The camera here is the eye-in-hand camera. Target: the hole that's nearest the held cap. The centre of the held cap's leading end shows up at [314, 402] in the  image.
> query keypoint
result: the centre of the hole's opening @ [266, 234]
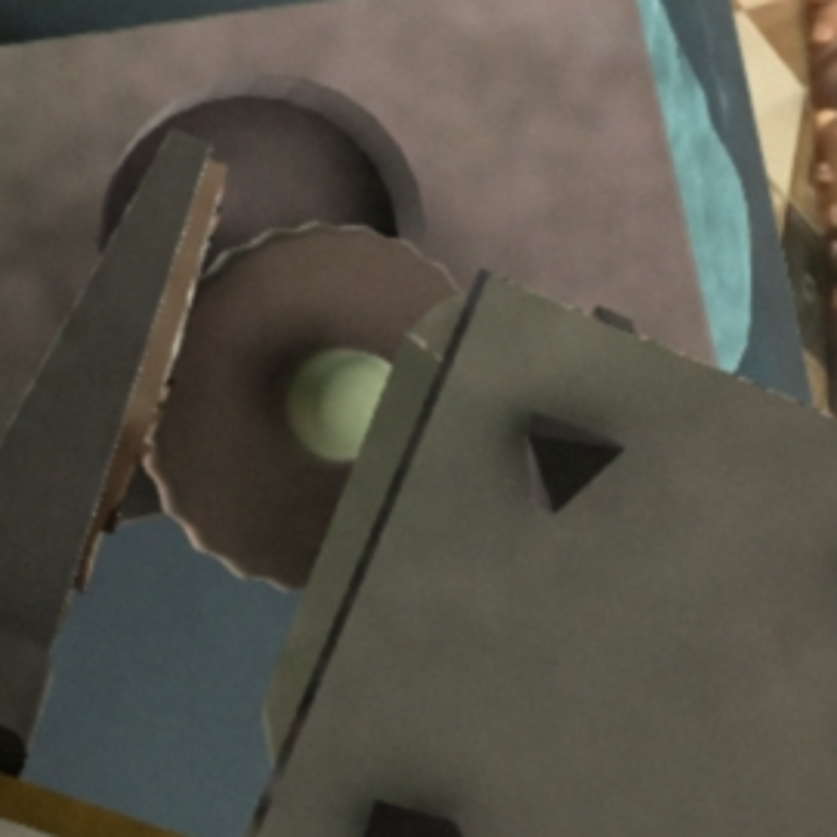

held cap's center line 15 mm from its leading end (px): [342, 404]
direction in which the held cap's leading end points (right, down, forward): [-0.28, 0.23, 0.93]
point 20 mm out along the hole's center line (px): [294, 215]
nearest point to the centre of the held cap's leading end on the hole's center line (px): [287, 220]
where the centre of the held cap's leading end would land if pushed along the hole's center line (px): [292, 403]

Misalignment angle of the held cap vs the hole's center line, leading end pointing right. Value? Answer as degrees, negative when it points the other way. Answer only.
0

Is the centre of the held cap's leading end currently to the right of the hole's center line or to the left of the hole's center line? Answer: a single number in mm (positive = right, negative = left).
3.4

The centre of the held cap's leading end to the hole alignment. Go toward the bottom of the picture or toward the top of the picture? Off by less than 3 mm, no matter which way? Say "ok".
up

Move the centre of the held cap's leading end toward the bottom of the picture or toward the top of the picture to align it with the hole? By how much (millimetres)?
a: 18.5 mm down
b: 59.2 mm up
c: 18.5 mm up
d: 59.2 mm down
c
